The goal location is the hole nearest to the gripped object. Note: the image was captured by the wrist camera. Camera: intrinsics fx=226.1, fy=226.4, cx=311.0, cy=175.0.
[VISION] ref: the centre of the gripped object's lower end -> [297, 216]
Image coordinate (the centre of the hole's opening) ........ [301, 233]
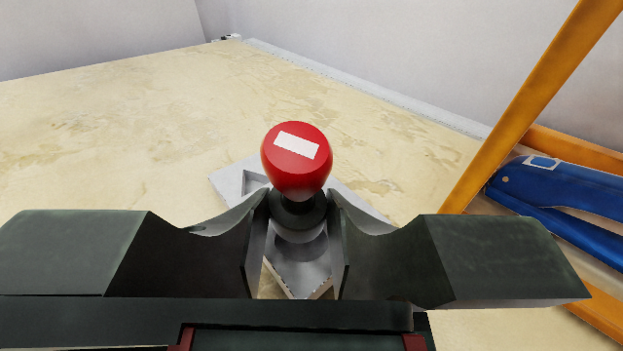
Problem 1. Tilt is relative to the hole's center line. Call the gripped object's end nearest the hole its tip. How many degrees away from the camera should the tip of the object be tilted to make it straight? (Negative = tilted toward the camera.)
-11.3°

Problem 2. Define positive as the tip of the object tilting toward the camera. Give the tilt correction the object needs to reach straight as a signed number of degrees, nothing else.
11.3

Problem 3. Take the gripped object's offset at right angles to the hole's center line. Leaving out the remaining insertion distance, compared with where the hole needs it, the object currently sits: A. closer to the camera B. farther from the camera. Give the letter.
B

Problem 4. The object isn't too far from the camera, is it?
Yes, it is.
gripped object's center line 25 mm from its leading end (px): [296, 198]
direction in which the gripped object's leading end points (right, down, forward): [-0.02, 0.57, 0.82]
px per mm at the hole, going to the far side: 1.3
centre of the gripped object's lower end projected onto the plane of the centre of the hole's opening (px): [297, 221]
